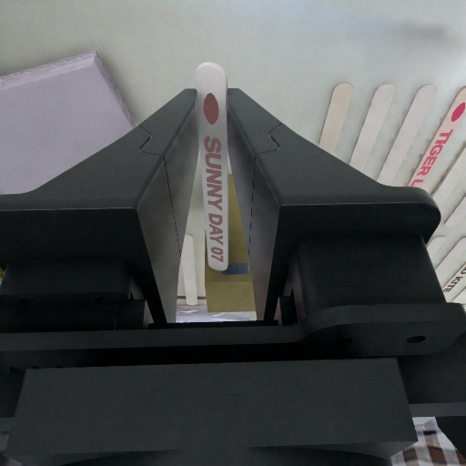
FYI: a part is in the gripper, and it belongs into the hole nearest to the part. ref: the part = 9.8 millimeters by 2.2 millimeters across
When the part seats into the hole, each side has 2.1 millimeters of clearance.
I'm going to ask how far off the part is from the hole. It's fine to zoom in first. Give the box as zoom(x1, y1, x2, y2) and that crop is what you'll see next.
zoom(170, 200, 270, 300)
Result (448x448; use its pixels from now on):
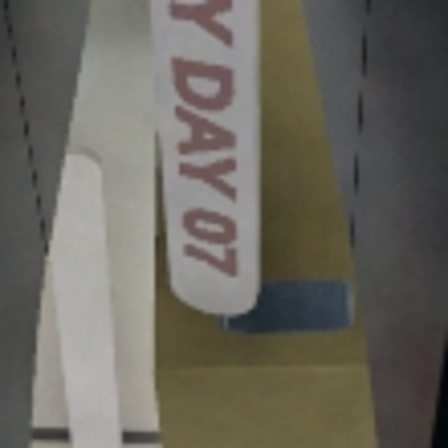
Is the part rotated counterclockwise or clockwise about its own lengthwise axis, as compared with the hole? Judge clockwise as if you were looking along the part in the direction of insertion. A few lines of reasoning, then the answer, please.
Across its leading end, its midline runs from [184, 300] to [247, 313]
Matched to the hole, that would run from [183, 307] to [248, 306]
So it's rolled about 14° clockwise
So: clockwise
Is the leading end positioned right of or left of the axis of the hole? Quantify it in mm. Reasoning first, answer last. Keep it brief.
Leading end at [215, 307], hole at [286, 306]
Gap along the axis ≈ 0.4 mm
Pushed straight in, it lands at [215, 308]
Its miss has a component of 70.3 px left
Scale that way ≈ 8.86 px/mm
Offset = 70.3 / 8.86 = 7.9 mm
So: 7.9 mm left
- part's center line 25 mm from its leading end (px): [210, 178]
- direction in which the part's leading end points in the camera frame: [-0.01, 0.59, 0.81]
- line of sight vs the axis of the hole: 31°
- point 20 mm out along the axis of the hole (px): [286, 208]
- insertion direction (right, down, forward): [0.00, 0.58, 0.81]
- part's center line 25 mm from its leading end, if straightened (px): [208, 181]
